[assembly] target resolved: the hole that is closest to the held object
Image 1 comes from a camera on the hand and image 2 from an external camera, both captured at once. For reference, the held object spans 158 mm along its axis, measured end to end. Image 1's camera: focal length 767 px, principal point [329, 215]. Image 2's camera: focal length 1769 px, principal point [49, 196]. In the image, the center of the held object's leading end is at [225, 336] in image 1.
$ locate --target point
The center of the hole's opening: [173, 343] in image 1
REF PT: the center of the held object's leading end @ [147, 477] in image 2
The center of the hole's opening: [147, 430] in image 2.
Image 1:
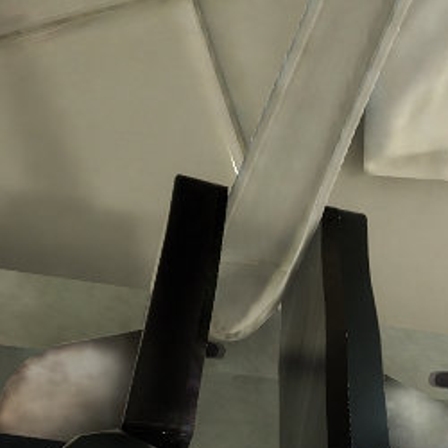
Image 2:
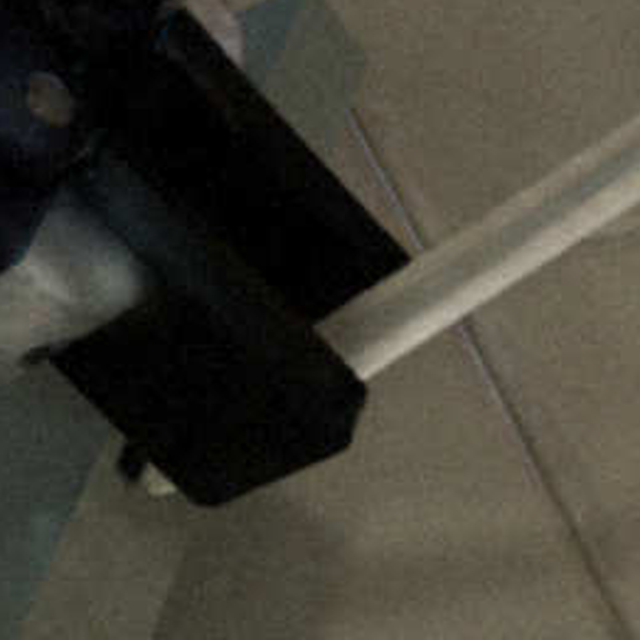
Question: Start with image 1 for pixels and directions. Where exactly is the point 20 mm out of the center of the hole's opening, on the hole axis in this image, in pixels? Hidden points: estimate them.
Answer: [195, 254]

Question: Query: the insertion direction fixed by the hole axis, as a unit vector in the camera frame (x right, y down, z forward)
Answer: [-0.28, 0.76, 0.58]

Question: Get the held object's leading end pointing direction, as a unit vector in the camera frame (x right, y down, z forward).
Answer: [-0.29, 0.59, 0.76]

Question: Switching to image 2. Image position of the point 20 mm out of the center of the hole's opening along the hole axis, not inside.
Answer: [287, 384]

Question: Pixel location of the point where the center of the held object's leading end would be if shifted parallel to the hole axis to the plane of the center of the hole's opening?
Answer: [128, 483]

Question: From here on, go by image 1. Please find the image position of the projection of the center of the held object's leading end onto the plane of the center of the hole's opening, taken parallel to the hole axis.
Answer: [221, 347]

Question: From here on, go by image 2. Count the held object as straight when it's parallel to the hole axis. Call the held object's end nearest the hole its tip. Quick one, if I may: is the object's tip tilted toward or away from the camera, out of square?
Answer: Away

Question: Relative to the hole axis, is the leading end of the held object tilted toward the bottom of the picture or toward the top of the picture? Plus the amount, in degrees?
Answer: down, 12°

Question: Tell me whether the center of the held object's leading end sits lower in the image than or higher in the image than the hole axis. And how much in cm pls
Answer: lower, 0.50 cm

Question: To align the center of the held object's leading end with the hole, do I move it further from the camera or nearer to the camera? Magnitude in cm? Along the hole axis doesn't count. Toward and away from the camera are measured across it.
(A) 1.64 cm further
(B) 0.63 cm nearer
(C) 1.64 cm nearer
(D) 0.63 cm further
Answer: D

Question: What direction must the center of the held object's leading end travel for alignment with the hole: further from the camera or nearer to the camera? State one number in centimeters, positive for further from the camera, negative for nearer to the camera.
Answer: +0.63
